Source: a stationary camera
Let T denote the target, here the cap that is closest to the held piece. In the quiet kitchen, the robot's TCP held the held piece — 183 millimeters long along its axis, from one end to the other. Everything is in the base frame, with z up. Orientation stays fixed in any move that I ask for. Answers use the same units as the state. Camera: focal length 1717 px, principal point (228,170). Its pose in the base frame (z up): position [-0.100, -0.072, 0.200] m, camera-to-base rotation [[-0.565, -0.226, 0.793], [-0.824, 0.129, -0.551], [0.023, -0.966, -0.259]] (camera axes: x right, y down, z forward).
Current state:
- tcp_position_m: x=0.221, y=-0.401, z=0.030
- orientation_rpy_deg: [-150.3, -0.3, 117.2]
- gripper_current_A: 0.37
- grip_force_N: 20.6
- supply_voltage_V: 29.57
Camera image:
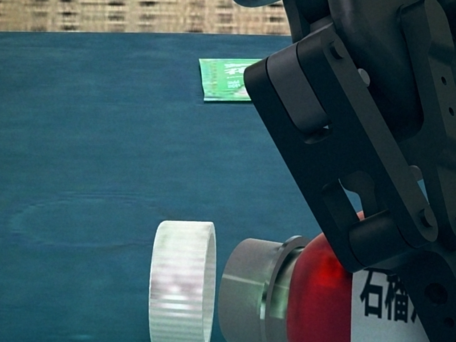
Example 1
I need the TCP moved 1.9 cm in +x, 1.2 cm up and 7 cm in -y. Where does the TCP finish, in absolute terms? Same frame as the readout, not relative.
x=0.240, y=-0.471, z=0.042

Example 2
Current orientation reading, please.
[-150.3, -0.3, 117.2]
